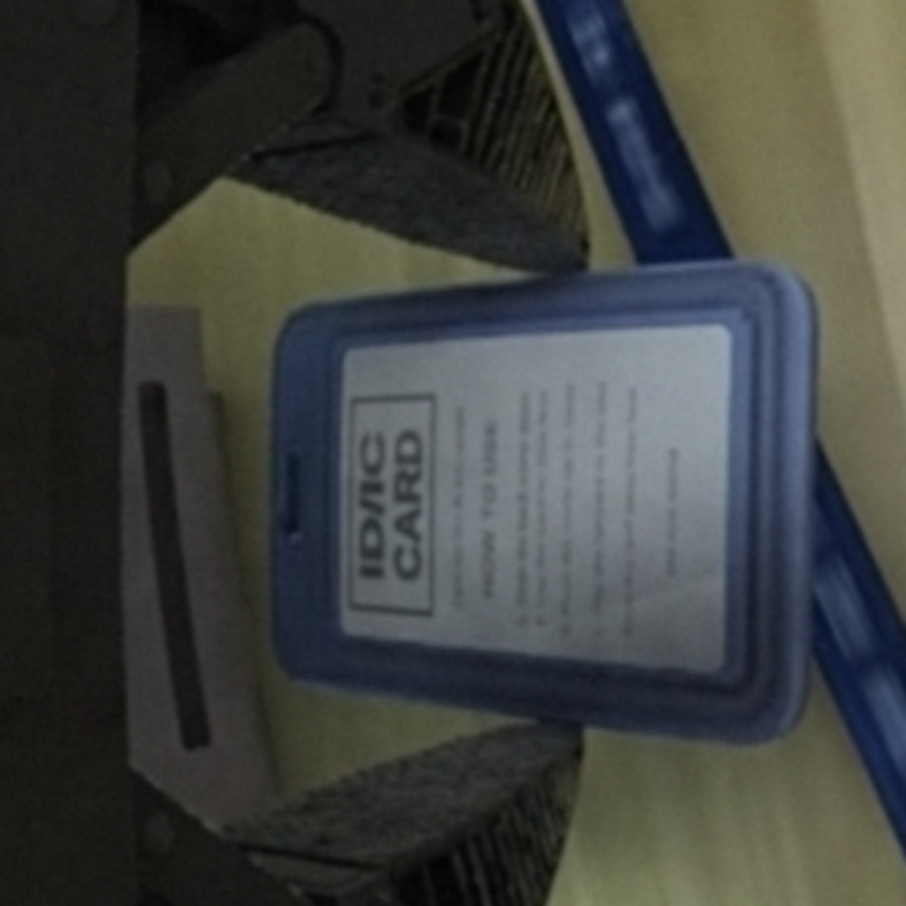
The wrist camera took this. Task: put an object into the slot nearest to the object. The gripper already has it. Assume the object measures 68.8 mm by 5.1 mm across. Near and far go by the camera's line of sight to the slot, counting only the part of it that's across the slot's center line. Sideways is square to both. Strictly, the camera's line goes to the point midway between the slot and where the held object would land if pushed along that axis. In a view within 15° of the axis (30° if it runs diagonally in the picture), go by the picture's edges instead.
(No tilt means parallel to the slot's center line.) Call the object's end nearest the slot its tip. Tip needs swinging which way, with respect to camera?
Away from the camera.
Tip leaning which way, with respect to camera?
Toward the camera.
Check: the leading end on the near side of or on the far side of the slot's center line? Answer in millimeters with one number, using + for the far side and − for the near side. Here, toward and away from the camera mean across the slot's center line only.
19
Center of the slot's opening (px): [169, 561]
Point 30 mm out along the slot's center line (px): [232, 521]
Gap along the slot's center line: 15 mm
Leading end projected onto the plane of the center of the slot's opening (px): [242, 514]
